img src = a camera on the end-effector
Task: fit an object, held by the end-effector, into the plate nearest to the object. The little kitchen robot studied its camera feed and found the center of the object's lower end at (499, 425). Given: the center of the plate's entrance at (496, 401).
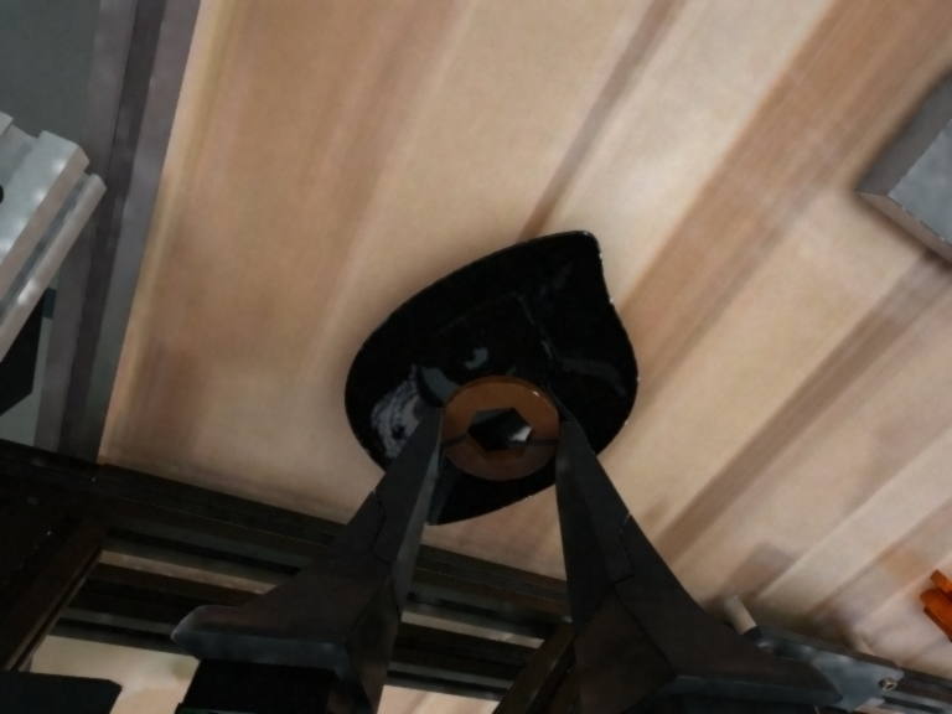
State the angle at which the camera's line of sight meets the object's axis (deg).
37°
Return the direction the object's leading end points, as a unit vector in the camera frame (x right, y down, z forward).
[0.05, -0.47, 0.88]
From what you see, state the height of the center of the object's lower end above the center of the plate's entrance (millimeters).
3.4 mm
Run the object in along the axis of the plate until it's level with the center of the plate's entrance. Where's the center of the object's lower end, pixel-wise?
(497, 419)
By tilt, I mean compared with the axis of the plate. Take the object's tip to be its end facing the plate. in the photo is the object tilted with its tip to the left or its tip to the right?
right
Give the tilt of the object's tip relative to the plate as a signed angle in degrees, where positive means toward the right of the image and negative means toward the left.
+9°
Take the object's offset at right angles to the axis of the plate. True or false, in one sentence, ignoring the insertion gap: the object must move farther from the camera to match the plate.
False, it must not move farther from the camera.
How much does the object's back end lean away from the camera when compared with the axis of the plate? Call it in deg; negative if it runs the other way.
-2
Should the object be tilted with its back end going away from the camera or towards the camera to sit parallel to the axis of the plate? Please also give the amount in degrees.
away, 2°
